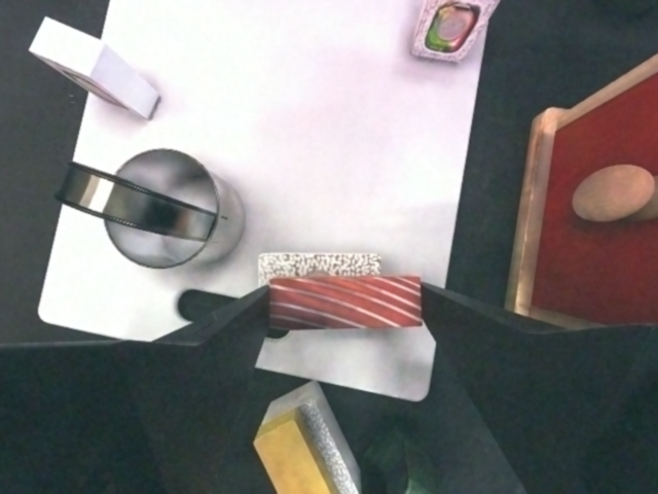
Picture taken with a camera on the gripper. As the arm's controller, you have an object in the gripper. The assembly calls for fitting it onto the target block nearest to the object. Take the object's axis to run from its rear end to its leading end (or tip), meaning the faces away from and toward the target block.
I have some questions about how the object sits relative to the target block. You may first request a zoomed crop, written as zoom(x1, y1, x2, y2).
zoom(180, 110, 480, 410)
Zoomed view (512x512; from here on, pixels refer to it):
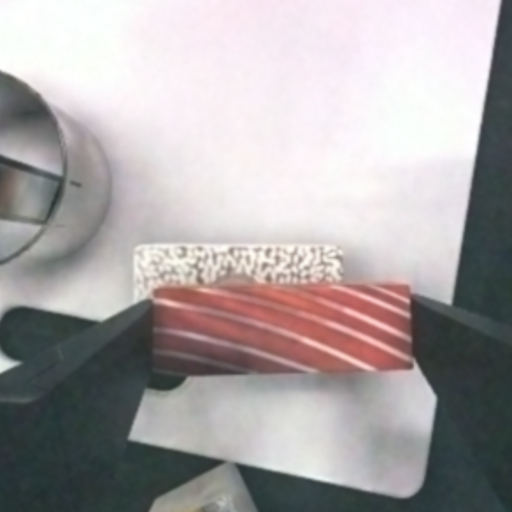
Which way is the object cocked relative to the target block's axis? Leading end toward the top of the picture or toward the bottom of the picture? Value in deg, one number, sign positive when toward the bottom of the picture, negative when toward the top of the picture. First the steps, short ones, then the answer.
Leading end at [280, 321]
10 mm back along its center line: [284, 329]
If it were straight, that would be at [281, 329]
The difference has a component of 0.1 px toward the top of the picture
At about 3.52 px/mm, that's 0.1 / 3.52 = 0.0 mm
Its rear end leans asin(0.0 / 10) = 0° that way
Answer: 0
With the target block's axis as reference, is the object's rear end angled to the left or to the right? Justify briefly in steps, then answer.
Leading end at [280, 321]
10 mm back along its center line: [284, 329]
If it were straight, that would be at [281, 329]
The difference has a component of 2.7 px to the right
At about 3.48 px/mm, that's 2.7 / 3.48 = 0.8 mm
Its rear end leans asin(0.8 / 10) = 5° that way, so its leading end points to the left
Answer: Right
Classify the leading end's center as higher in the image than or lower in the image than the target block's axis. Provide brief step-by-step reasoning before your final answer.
Leading end at [280, 321], target block at [237, 301]
Gap along the axis ≈ 5.3 mm
Pushed straight on, it lands at [279, 318]
Its miss has a component of 17.4 px toward the bottom of the picture
Scale that way ≈ 3.04 px/mm
Offset = 17.4 / 3.04 = 5.7 mm
Answer: Lower
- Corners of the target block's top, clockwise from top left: [132, 244], [344, 244], [346, 359], [131, 357]
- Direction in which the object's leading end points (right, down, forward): [-0.05, 0.05, 1.00]
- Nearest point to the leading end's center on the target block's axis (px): [236, 303]
